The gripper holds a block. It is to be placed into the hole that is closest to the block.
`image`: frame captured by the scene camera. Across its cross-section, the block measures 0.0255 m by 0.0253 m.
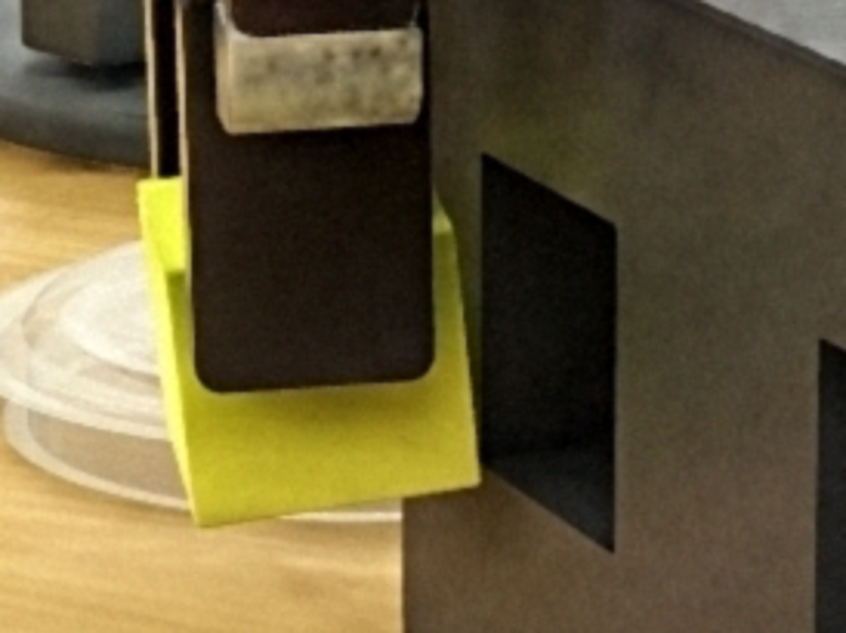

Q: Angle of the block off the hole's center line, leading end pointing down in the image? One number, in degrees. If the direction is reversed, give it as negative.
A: -2.2
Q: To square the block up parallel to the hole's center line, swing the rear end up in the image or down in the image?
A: Up
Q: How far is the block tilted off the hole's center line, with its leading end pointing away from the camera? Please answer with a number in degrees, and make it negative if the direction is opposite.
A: -15.7
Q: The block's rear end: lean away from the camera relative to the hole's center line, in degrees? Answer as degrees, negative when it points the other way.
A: 15.7
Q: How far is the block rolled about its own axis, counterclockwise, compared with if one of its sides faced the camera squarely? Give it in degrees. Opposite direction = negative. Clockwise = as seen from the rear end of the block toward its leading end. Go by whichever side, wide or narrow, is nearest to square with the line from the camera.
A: -22.0
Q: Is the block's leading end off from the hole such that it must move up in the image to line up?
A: No
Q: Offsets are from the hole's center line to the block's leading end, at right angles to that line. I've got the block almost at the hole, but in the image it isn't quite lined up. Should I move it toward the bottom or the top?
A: bottom
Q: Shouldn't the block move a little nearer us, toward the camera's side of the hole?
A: Yes
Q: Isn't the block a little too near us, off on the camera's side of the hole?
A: No
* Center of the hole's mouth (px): (546, 349)
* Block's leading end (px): (446, 309)
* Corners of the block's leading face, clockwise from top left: (411, 137), (454, 229), (482, 487), (438, 385)
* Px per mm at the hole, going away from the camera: 4.3
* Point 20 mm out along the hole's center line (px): (342, 372)
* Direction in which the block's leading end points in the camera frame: [0.99, -0.15, 0.07]
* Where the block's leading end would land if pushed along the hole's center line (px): (492, 304)
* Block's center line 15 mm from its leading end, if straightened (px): (296, 326)
